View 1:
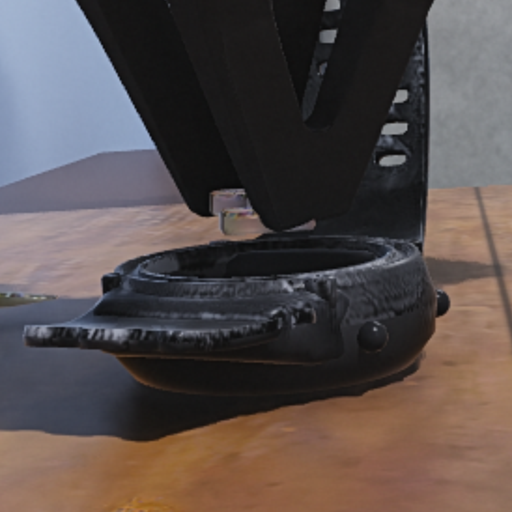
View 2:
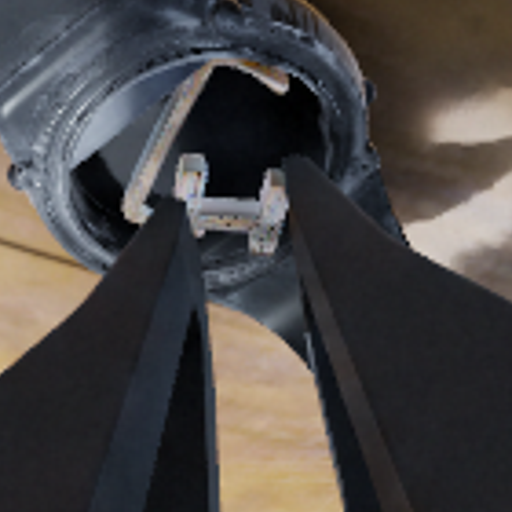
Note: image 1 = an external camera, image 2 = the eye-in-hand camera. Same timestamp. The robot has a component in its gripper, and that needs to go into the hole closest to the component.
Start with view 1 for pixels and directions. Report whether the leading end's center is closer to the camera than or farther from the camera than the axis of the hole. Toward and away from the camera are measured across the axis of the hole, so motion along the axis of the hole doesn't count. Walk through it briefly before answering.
View 1: leading end at (256, 221), hole at (265, 257)
View 2: leading end at (228, 198), hole at (206, 174)
Let g be the gap along the axis, d the offset away from view 1's camera, and s the offset to the right in view 1
s ≈ -0.8 mm
In view 1 it looks 5.4 mm out along the axis: 0.99 g + 0.14 d = 5.4
In view 2 it looks 1.7 mm across the axis (right is positive): 0.79 d - 0.62 s = 1.7
Solving: g = 5.2 mm, d = 1.5 mm
=> Farther

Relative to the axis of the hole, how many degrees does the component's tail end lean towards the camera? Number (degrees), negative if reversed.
8

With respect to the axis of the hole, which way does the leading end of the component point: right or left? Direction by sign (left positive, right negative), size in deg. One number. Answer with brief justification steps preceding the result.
Leading end at (256, 221)
10 mm back along its center line: (257, 156)
If it were straight, that would be at (251, 154)
The difference has a component of 5.3 px right
At about 6.81 px/mm, that's 5.3 / 6.81 = 0.8 mm
Its tail end leans asin(0.8 / 10) = 5° that way, so its leading end points left
=> 5
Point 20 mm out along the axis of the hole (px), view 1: (255, 123)
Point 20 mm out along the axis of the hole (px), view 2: (243, 284)
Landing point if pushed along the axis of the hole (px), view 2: (219, 171)
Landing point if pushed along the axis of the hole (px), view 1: (259, 256)
